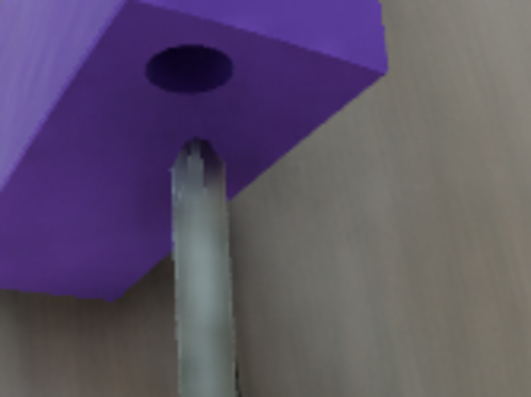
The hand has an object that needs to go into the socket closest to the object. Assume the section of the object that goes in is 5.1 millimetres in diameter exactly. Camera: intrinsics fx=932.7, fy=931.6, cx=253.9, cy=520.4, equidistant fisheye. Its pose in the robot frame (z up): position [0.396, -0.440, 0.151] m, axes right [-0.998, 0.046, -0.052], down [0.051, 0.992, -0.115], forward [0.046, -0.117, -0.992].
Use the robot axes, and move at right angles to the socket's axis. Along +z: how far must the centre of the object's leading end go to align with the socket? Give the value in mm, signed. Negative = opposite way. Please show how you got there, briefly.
Move right ≈ -0.5 mm, along [-1.00, 0.00, -0.10]
Move to the far side ≈ -7.2 mm, along [0.10, 0.00, -1.00]
z: -0.5 × -0.1 + -7.2 × -1.0 = 7.2 mm
Answer: 7.2

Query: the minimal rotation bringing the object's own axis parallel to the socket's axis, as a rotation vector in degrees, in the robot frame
[4, 0, 0]

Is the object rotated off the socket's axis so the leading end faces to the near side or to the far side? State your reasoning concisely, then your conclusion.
Leading end at [196, 139]
20 mm back along its center line: [204, 332]
If it were straight, that would be at [202, 328]
The difference has a component of 4.6 px to the far side
At about 3.44 px/mm, that's 4.6 / 3.44 = 1.3 mm
Its tail end leans asin(1.3 / 20) = 4° that way, so its leading end points to the near side
Answer: near side

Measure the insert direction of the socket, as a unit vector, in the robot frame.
[0.00, -1.00, 0.00]

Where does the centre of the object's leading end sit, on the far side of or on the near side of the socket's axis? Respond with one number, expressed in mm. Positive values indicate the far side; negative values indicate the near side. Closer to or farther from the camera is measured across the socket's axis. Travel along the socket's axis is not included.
7.2

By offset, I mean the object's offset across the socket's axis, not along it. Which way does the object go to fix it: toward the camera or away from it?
Toward the camera, 7.2 mm.
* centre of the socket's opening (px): [189, 70]
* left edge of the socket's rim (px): [144, 72]
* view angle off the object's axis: 64°
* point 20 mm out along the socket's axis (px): [194, 263]
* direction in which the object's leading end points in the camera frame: [-0.05, -1.00, 0.05]
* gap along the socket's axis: 3.4 mm
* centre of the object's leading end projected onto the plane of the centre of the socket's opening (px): [195, 110]
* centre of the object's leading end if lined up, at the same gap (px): [190, 100]
